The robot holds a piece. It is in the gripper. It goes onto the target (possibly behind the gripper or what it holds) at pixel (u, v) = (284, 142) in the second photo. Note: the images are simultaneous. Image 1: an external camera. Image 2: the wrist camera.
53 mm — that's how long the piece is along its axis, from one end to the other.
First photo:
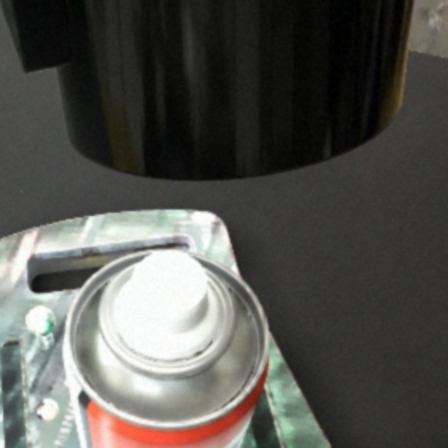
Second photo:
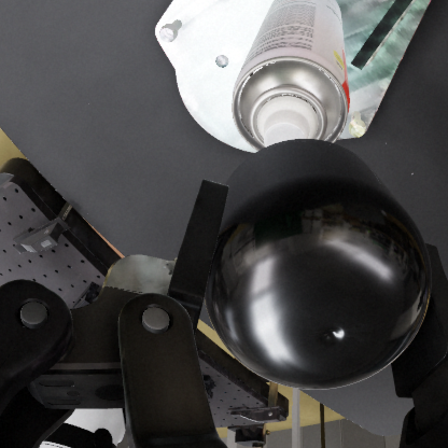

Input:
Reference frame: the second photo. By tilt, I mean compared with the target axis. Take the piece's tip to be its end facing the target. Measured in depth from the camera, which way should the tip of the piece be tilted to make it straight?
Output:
Toward the camera
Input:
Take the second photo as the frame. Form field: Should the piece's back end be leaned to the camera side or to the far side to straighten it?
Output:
The back end should be leaned 21° to the far side.
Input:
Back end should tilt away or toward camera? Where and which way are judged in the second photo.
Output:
away
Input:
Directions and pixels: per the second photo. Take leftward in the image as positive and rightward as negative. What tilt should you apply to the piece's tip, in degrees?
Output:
-6°
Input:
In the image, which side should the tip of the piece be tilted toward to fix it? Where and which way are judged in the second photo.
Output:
Right
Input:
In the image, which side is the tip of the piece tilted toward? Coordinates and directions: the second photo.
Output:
Left
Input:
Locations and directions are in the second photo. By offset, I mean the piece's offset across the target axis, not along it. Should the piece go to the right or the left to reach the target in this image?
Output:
The left
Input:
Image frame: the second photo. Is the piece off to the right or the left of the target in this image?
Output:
The right
